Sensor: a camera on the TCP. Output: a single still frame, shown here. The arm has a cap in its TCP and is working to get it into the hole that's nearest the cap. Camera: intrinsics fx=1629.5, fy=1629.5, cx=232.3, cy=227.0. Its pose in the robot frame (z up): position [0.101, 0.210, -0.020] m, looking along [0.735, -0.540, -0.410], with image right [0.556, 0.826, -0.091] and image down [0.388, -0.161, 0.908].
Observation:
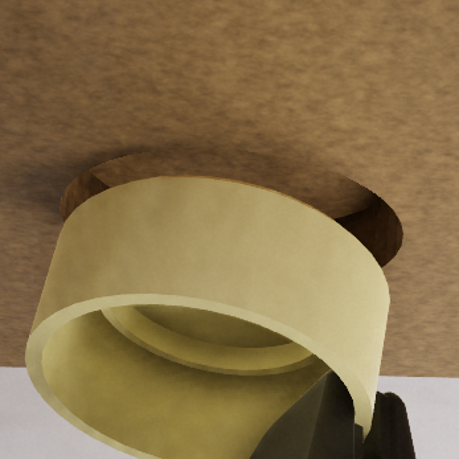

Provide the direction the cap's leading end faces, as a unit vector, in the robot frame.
[0.21, -0.03, -0.98]
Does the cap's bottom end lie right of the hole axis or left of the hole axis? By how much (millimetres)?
0.2 mm left
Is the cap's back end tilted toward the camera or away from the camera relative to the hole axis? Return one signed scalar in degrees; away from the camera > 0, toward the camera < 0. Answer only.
-10.8
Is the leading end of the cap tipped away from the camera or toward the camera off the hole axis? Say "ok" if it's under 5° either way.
Away
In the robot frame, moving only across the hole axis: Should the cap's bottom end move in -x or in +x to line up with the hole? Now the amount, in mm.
2.9 mm +x
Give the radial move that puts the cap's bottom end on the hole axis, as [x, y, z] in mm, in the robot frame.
[2.9, -1.9, 0.0]
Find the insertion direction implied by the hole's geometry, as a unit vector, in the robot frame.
[0.00, 0.00, -1.00]
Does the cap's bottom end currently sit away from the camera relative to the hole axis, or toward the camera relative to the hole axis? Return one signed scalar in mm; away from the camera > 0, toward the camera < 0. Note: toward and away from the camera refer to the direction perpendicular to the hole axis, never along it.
-3.5
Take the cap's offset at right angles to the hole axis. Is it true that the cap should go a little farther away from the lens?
Yes
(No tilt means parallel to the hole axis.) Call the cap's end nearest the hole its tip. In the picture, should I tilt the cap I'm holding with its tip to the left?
Yes
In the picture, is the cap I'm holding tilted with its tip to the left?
No
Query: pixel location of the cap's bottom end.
[224, 272]
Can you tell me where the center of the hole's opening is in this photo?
[231, 227]
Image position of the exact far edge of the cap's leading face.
[212, 356]
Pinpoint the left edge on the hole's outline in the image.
[60, 210]
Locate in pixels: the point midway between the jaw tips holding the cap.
[334, 416]
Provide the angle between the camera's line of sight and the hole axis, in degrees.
65.8
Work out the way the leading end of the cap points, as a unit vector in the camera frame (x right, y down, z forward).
[0.18, -0.80, 0.57]
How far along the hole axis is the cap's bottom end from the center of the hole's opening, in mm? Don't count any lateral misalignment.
6.2 mm
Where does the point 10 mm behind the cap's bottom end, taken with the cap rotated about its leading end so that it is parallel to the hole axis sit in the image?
[213, 375]
